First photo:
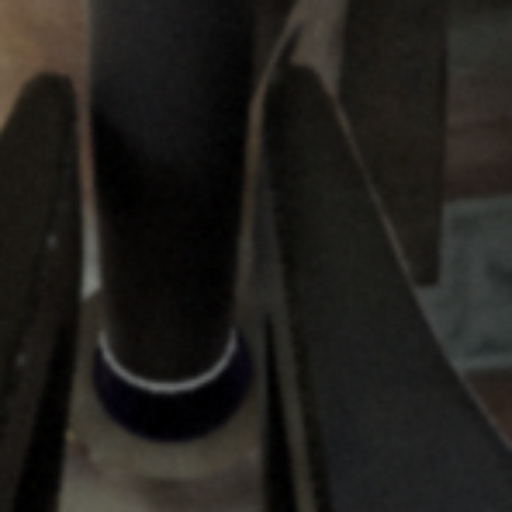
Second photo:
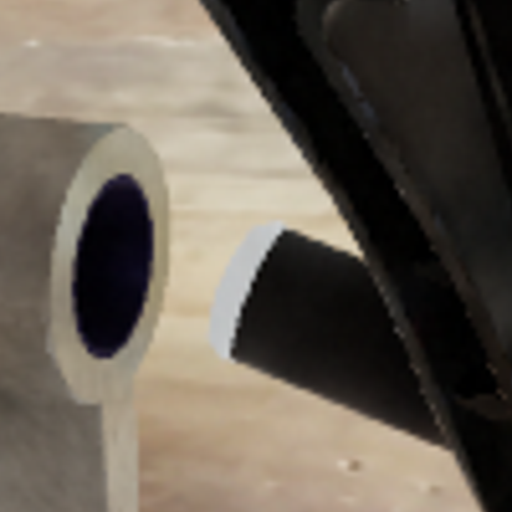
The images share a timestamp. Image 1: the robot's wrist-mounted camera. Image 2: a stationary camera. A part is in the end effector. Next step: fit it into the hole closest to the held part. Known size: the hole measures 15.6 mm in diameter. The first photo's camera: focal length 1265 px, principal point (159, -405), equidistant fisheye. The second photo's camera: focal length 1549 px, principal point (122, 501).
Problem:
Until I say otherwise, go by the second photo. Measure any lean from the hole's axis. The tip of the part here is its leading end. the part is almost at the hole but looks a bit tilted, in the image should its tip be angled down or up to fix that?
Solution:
its tip should be angled down.
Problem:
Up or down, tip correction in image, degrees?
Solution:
Down 14°
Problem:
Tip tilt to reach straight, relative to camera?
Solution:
9° away from the camera.
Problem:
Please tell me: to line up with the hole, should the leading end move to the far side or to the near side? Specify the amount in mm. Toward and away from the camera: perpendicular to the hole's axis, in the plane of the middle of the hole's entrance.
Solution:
0.6 mm to the far side
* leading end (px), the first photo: (167, 348)
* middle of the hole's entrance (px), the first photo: (171, 369)
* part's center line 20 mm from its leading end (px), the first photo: (168, 235)
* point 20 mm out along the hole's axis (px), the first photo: (158, 320)
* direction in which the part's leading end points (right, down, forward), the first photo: [0.00, 0.91, 0.42]
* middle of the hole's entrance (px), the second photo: (114, 267)
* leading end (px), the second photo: (225, 280)
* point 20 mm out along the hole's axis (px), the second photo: (318, 295)
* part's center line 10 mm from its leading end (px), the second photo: (327, 322)
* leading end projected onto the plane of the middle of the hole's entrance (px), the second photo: (112, 265)
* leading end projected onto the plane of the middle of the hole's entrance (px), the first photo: (174, 374)
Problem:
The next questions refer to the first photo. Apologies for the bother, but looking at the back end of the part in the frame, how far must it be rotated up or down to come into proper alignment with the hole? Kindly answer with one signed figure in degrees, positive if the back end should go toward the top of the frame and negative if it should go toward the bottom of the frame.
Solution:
-16°
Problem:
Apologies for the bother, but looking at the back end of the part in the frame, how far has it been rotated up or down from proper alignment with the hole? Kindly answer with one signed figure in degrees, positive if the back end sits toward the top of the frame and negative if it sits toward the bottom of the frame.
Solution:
+16°
